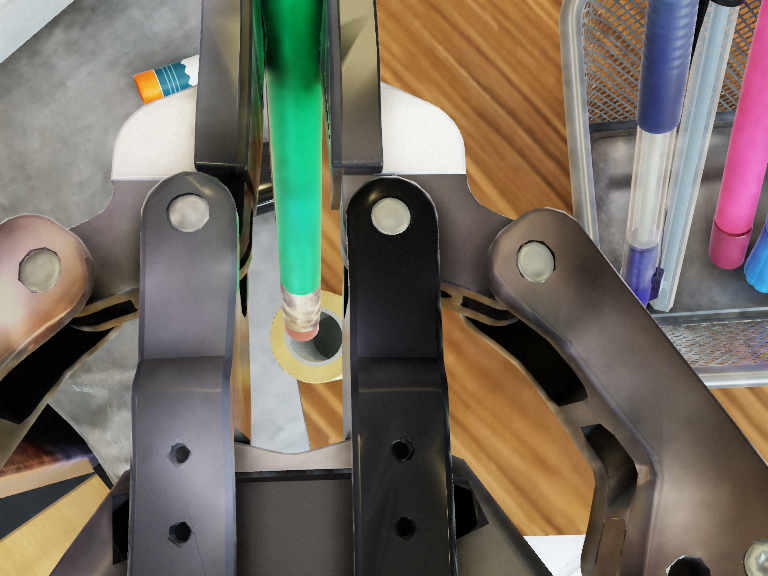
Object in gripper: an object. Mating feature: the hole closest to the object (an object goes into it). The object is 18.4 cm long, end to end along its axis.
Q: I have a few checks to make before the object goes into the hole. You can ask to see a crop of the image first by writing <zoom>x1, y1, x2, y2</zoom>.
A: <zoom>250, 250, 390, 390</zoom>
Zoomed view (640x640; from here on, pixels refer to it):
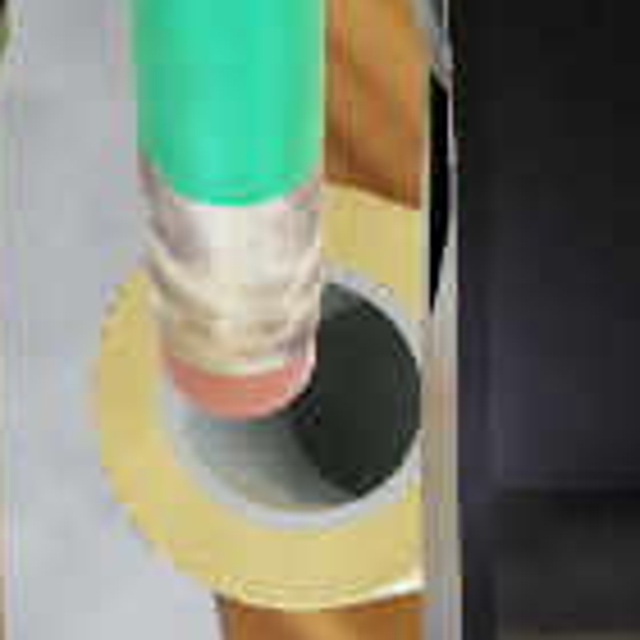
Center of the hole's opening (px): [299, 395]
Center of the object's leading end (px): [236, 359]
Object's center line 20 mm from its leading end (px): [227, 183]
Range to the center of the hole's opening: 25.1 cm
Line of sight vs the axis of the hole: 11 degrees
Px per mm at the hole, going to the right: 16.0
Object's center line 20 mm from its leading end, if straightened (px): [158, 350]
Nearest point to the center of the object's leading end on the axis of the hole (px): [224, 389]
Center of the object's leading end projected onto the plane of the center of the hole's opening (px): [310, 367]

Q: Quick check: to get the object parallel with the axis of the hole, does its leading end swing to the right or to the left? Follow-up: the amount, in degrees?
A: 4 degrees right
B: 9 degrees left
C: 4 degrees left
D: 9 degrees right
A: D

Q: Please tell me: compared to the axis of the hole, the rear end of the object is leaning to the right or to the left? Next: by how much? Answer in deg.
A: 9 degrees right

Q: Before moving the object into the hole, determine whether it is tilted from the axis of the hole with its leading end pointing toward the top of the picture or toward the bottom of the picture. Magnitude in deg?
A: 26 degrees down

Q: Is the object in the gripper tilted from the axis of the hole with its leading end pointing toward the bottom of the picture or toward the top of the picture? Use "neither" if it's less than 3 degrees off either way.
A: Down

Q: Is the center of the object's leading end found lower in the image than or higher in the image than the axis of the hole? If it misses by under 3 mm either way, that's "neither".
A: neither
